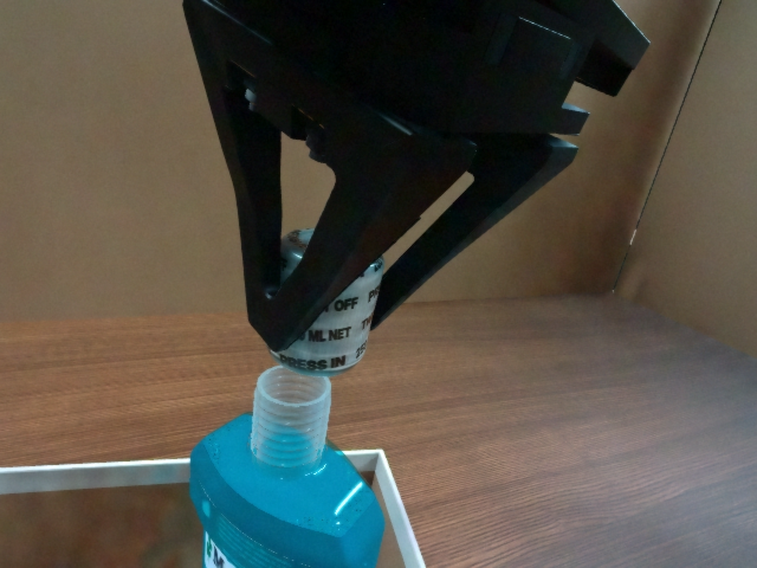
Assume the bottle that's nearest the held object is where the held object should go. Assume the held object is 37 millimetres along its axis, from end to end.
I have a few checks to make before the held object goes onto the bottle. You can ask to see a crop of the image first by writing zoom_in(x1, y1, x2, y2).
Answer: zoom_in(220, 260, 410, 450)
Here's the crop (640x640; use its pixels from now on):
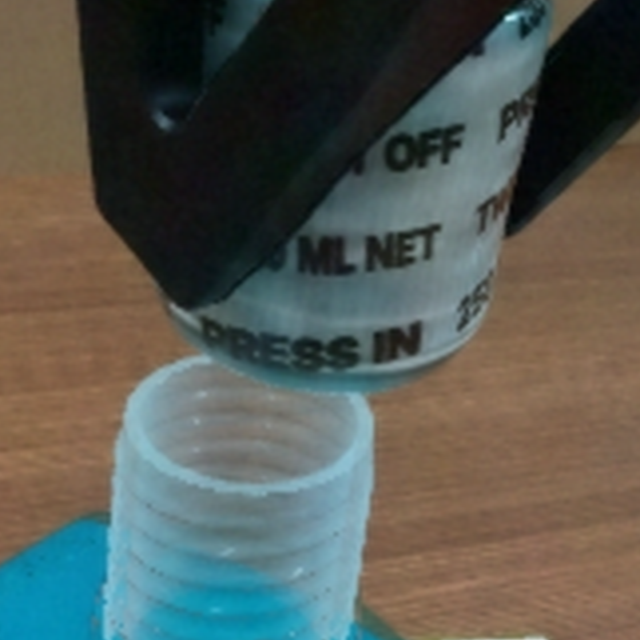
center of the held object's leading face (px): [313, 300]
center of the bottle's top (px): [251, 417]
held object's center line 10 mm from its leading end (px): [331, 211]
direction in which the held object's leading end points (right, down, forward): [-0.23, 0.89, 0.39]
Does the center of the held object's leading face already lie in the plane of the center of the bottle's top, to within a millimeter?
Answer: no
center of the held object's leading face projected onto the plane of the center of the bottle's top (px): [302, 393]
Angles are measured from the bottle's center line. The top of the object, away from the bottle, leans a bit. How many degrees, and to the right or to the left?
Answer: 4° to the right
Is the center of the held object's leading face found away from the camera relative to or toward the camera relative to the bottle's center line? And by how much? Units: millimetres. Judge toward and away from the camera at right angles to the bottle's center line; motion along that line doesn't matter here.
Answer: away, 4.6 mm
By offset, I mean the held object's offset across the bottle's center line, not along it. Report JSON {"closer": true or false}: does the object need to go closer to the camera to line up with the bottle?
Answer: {"closer": true}
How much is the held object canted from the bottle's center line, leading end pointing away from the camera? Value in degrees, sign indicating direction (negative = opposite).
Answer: 3
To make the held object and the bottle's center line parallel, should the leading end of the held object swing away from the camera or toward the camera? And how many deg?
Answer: toward, 3 deg
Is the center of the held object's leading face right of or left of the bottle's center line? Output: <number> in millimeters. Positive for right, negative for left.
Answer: 4.6
